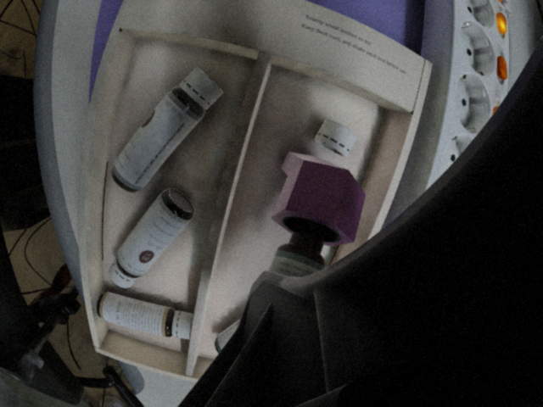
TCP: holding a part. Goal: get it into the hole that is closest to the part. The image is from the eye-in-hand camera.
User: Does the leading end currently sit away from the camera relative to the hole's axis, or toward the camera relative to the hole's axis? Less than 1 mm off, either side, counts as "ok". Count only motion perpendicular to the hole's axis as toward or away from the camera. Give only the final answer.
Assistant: away
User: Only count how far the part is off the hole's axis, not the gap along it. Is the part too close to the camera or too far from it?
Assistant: Too far
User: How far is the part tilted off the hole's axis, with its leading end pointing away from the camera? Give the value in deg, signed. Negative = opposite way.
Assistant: 0
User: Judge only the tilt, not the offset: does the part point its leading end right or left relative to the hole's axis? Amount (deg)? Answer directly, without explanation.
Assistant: right, 1°
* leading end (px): (307, 239)
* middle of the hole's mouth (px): (311, 230)
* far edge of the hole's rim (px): (308, 237)
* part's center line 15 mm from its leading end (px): (296, 268)
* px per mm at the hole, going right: 2.2
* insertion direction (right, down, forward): [0.35, -0.87, 0.34]
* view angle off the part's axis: 75°
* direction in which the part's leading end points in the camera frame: [0.36, -0.87, 0.34]
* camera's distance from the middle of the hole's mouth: 11.3 cm
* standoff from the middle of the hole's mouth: 2.9 mm
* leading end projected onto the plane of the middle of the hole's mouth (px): (309, 233)
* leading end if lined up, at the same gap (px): (309, 236)
